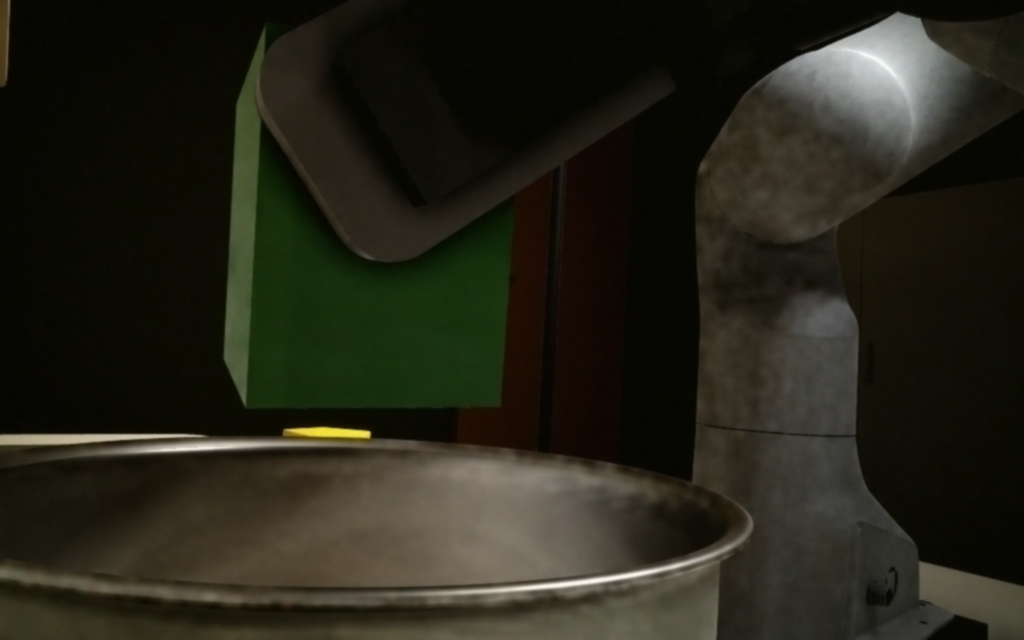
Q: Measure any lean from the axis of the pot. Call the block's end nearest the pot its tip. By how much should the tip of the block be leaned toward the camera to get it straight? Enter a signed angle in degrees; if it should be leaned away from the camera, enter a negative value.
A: 6.4°
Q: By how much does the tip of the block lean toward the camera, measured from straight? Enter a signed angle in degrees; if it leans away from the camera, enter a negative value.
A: -6.4°
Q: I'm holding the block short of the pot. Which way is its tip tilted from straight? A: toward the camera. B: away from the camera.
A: B
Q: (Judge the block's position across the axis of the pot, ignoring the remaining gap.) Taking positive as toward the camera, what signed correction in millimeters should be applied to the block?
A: -29 mm
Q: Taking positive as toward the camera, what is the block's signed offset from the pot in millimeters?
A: +29 mm
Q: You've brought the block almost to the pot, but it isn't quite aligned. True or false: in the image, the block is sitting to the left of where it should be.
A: True
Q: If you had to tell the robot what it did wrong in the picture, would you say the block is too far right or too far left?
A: I'd say it's too far left.
